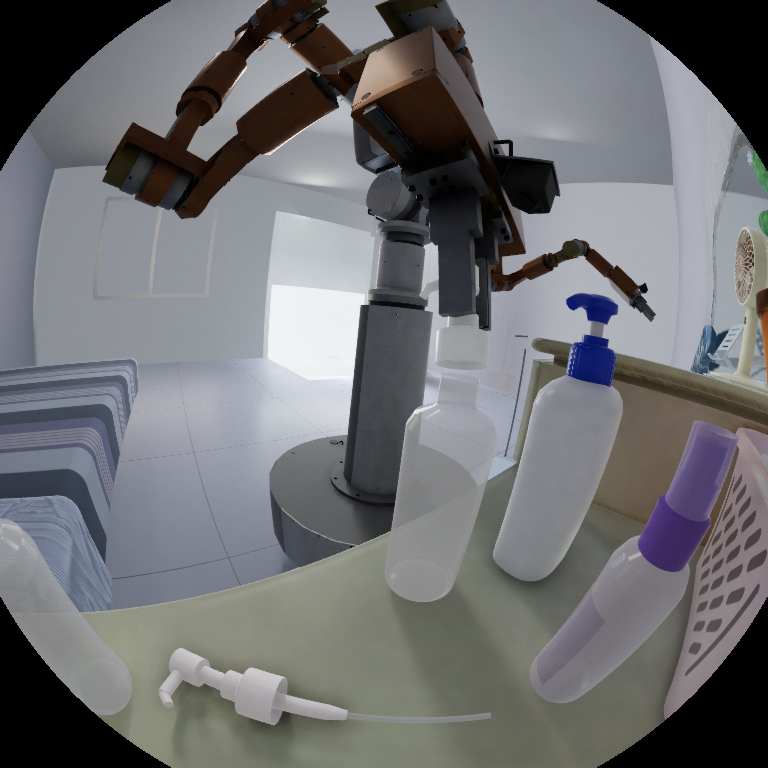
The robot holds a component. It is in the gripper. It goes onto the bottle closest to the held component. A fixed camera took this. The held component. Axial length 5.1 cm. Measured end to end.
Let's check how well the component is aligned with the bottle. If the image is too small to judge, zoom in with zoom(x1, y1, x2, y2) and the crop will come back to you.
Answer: zoom(400, 280, 540, 420)
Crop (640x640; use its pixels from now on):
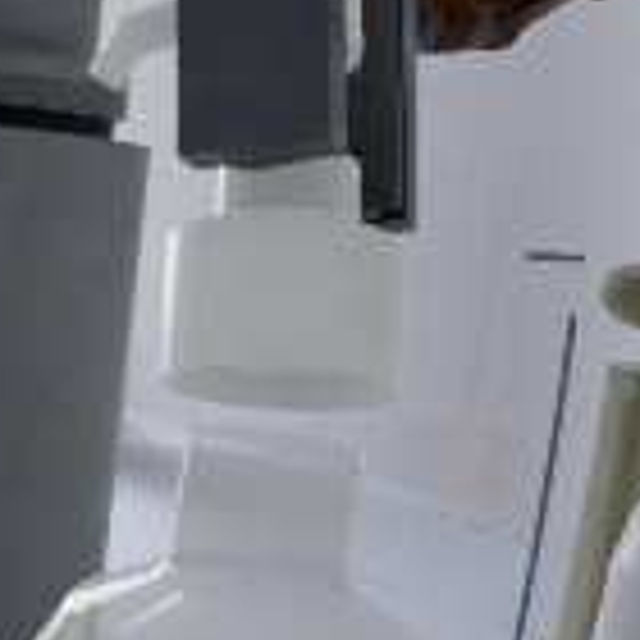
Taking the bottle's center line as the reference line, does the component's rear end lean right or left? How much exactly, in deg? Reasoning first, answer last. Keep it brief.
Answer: Lower end at [282, 394]
20 mm back along its center line: [283, 207]
If it were straight, that would be at [307, 198]
The difference has a component of 23.7 px left
At about 9.68 px/mm, that's 23.7 / 9.68 = 2.4 mm
Its rear end leans asin(2.4 / 20) = 7° that way, so its lower end points right
=> Left, 7°
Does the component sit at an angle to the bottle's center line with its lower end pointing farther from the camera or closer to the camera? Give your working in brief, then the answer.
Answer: If it were straight, the component would be seen about 82° from end-on
It's seen about 102° from end-on
Its rear end leans 102 - 82 = 20° farther from the camera, so its lower end points closer to the camera
=> Closer
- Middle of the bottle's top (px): [257, 571]
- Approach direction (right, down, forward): [-0.10, 0.97, 0.22]
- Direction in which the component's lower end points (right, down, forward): [-0.06, 0.99, -0.13]
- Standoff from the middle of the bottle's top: 18.6 mm
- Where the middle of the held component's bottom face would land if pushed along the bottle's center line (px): [255, 569]
